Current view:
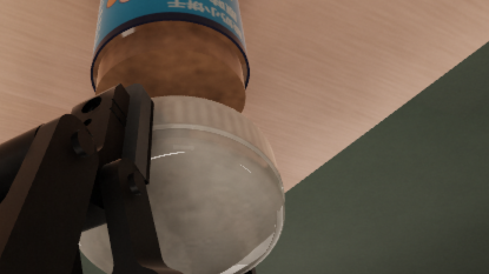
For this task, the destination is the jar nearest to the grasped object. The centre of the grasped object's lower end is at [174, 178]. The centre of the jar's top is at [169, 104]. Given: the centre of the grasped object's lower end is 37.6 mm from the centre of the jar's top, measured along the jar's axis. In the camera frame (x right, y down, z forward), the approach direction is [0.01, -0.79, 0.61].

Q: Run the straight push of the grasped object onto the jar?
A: Not yet. Swing the grasped object's back end 16 degrees away from the camera, pivoting on its leading end. Shift the grasped object 1.2 mm left and 4.4 mm away from the camera. Then push it straight on.
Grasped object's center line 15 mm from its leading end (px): [175, 210]
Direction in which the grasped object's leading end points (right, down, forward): [0.02, -0.59, 0.81]
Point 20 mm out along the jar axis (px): [170, 144]
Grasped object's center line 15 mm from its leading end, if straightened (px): [175, 217]
